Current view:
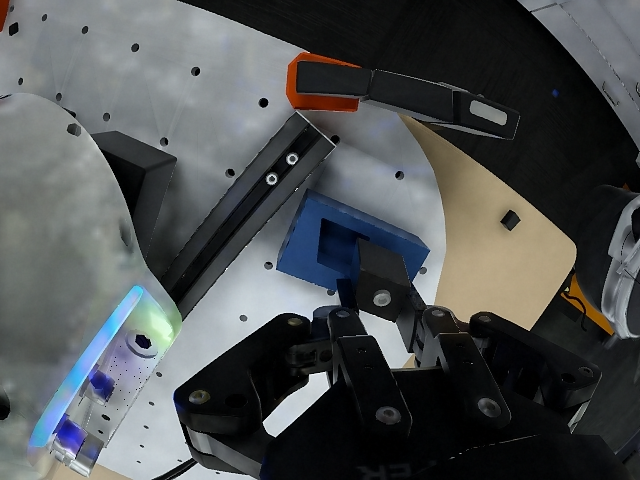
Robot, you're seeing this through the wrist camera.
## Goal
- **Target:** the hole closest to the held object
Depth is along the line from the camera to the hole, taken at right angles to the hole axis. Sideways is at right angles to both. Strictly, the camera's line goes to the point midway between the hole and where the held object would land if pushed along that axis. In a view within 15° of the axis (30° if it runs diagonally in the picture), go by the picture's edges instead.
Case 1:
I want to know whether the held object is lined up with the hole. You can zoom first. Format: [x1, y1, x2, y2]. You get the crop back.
[250, 180, 430, 360]
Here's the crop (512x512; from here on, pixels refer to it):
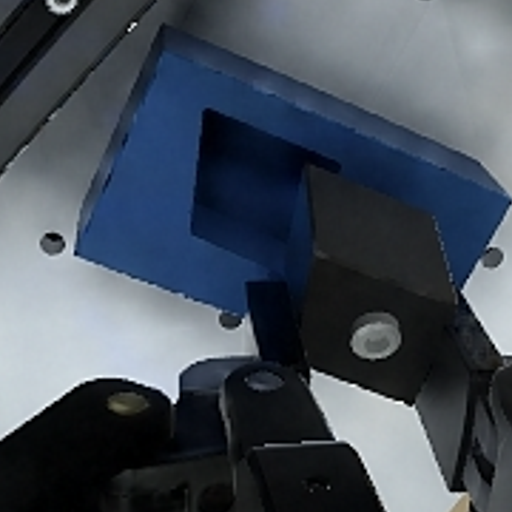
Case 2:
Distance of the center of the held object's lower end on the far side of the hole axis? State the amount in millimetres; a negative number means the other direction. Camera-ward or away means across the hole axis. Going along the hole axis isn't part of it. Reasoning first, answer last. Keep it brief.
Leading end at (353, 242), hole at (260, 201)
Gap along the axis ≈ 4.3 mm
Pushed straight in, it lands at (348, 232)
Its miss has a component of 61.6 px to the far side
Scale that way ≈ 4.93 px/mm
Offset = 61.6 / 4.93 = 12.5 mm
Answer: +12.5
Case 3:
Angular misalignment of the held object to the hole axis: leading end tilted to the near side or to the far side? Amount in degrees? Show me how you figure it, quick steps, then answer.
If it were straight, the held object would be seen about 28° from end-on
It's seen about 39° from end-on
Its tail end leans 39 - 28 = 11° to the far side, so its leading end points to the near side
Answer: 11 degrees to the near side
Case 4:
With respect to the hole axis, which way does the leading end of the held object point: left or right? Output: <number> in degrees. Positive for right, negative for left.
+10
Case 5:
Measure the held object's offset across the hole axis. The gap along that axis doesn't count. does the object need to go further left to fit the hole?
yes
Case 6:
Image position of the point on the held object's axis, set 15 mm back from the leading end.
(362, 297)
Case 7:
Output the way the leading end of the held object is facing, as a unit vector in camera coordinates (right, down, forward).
[0.03, -0.56, 0.83]
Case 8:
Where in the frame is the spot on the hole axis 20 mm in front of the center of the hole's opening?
(275, 249)
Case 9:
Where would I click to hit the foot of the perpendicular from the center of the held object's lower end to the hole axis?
(263, 210)
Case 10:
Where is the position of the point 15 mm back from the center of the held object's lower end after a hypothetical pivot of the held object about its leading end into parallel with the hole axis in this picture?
(372, 280)
